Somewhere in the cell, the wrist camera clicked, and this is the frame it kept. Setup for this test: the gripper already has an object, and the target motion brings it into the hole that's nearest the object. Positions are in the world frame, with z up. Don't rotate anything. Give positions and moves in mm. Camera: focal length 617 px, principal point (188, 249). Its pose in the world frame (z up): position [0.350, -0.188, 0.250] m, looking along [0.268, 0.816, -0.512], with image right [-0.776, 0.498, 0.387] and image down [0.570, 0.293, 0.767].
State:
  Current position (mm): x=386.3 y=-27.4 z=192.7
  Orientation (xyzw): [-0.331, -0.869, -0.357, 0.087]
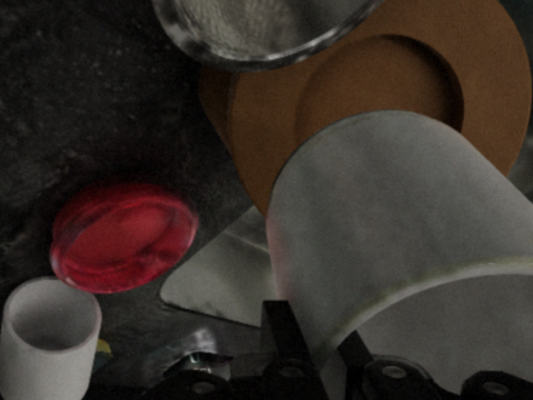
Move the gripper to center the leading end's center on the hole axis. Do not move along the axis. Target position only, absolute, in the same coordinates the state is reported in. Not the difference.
x=361.0 y=-23.7 z=195.9
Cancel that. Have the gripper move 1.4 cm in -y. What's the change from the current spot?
x=0.0 y=-14.0 z=0.0
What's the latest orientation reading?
[-0.331, -0.869, -0.357, 0.087]
